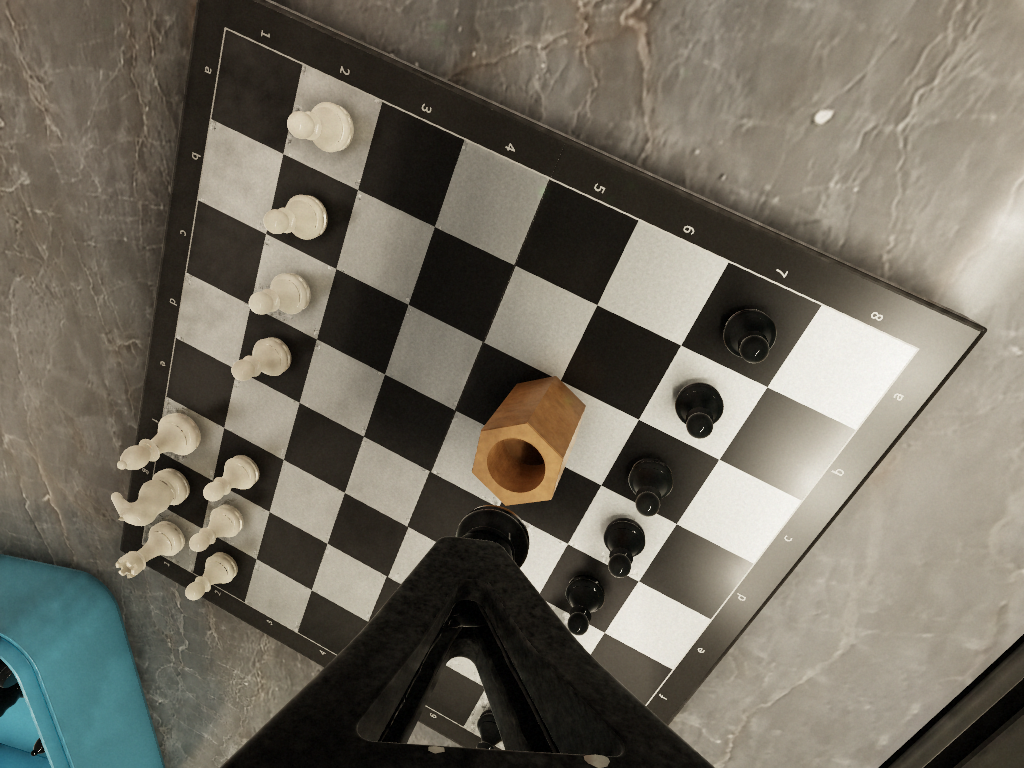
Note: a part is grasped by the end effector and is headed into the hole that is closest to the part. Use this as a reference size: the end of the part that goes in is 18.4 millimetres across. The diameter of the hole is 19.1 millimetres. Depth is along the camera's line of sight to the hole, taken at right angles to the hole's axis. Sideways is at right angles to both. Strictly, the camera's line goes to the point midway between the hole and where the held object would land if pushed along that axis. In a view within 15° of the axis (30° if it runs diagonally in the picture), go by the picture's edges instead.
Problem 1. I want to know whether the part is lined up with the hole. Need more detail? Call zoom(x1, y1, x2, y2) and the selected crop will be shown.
zoom(400, 330, 710, 640)
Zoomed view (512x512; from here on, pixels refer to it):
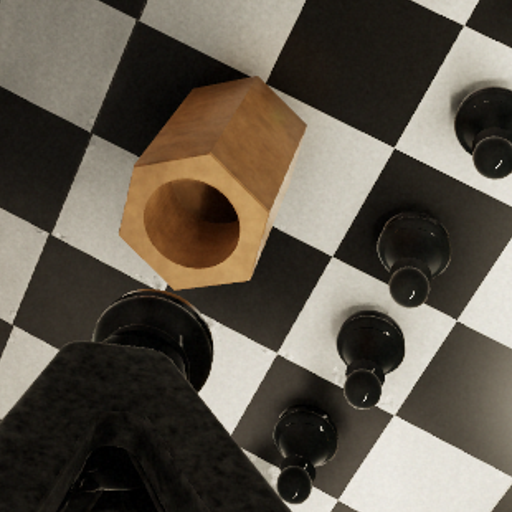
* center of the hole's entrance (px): (191,224)
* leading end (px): (159,336)
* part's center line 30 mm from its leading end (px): (91,472)
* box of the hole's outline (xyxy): [143, 178, 240, 268]
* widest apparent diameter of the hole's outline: 100 px
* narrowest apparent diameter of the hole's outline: 85 px
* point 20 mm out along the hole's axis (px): (160,277)
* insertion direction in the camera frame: [0.27, -0.34, 0.90]
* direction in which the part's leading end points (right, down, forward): [0.26, -0.35, 0.90]
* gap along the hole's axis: 0.0401 m
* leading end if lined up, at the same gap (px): (123,343)
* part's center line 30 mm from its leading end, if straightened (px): (89,469)
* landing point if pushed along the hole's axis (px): (221,217)

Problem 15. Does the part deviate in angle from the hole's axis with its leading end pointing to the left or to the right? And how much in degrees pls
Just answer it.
left, 1 degree

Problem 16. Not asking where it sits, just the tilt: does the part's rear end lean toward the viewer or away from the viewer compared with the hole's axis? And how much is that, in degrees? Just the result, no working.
0 degrees

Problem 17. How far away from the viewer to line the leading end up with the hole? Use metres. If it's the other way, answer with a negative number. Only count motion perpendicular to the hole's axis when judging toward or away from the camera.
0.0046

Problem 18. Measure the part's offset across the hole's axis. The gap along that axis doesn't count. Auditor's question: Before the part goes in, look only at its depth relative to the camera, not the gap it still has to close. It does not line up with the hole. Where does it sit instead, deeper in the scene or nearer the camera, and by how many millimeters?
Nearer the camera, 4.6 mm

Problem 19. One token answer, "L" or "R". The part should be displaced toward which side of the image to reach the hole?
L

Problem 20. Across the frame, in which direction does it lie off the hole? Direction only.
right
